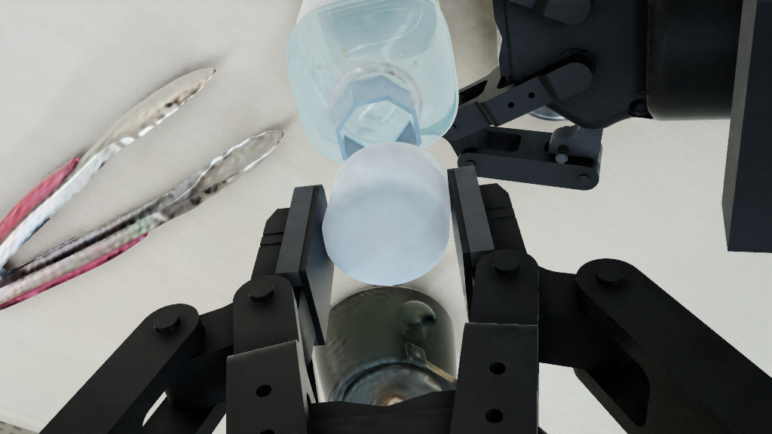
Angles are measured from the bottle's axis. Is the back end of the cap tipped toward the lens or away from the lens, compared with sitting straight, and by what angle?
Toward the lens, 2°

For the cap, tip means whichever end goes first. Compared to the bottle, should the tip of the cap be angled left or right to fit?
Left.

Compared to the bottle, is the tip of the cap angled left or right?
Right.

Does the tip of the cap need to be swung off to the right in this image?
No.
